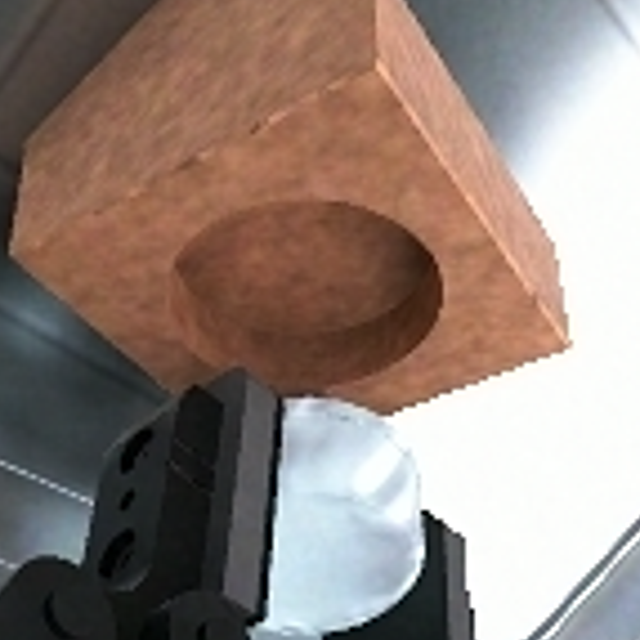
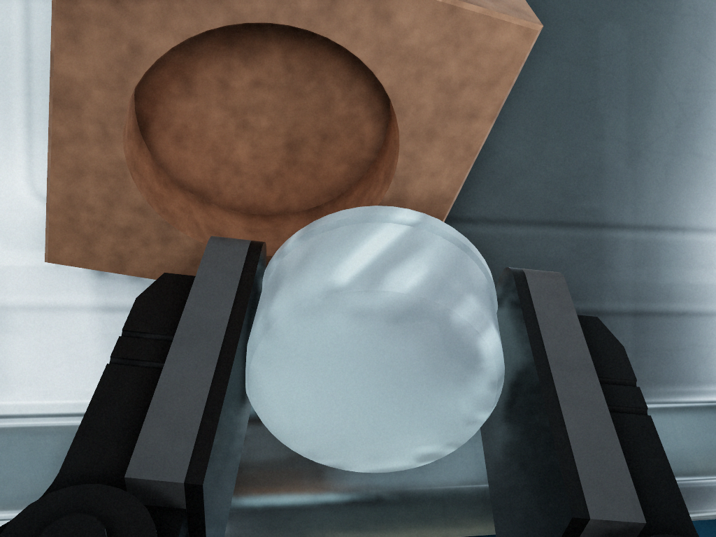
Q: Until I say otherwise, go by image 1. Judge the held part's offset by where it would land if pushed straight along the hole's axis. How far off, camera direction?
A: 21 mm too far from the camera.
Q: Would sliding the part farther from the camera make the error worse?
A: Yes
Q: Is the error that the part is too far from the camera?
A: Yes
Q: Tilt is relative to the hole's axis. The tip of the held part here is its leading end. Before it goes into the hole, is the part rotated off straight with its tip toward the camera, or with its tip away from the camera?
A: It's rotated with its tip away from the camera.
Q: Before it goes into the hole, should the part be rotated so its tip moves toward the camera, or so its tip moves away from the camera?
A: It should be rotated so its tip moves toward the camera.
